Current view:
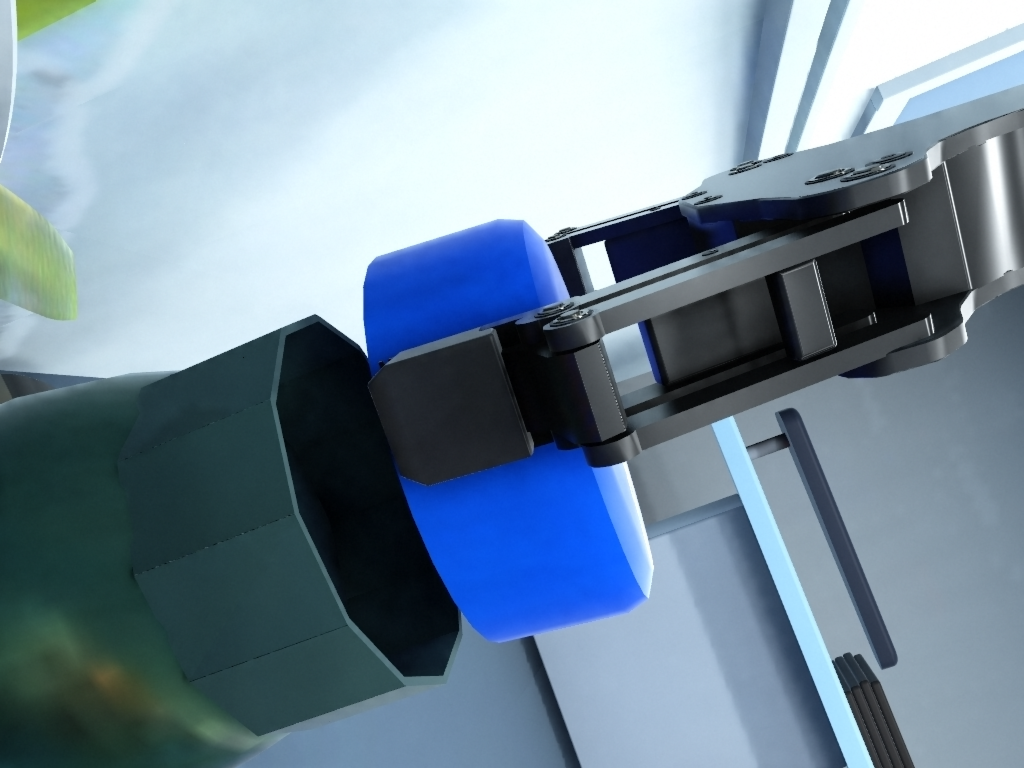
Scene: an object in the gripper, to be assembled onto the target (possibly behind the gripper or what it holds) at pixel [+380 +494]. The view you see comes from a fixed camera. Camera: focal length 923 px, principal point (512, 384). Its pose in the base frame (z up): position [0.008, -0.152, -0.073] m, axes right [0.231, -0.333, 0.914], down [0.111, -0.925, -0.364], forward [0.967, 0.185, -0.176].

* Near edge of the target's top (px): (300, 528)
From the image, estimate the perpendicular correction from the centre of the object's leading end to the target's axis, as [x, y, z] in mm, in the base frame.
[-13.4, -5.9, 0.0]
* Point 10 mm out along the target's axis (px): (432, 474)
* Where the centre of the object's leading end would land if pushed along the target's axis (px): (396, 464)
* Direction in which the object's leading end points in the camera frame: [-0.94, 0.30, 0.13]
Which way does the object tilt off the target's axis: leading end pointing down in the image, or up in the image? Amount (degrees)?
Up, 4 deg
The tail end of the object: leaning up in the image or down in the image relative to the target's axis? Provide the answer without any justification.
Down
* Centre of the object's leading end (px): (445, 445)
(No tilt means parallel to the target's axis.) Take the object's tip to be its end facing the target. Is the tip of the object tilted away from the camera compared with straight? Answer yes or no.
no
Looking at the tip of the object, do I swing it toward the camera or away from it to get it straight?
Away
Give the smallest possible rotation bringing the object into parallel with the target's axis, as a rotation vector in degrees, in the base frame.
[-3, -3, 0]
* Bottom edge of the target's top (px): (449, 678)
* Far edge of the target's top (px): (431, 472)
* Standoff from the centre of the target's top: 10.1 mm
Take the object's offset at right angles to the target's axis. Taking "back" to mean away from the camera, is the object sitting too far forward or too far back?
too far back
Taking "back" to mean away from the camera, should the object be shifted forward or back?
forward
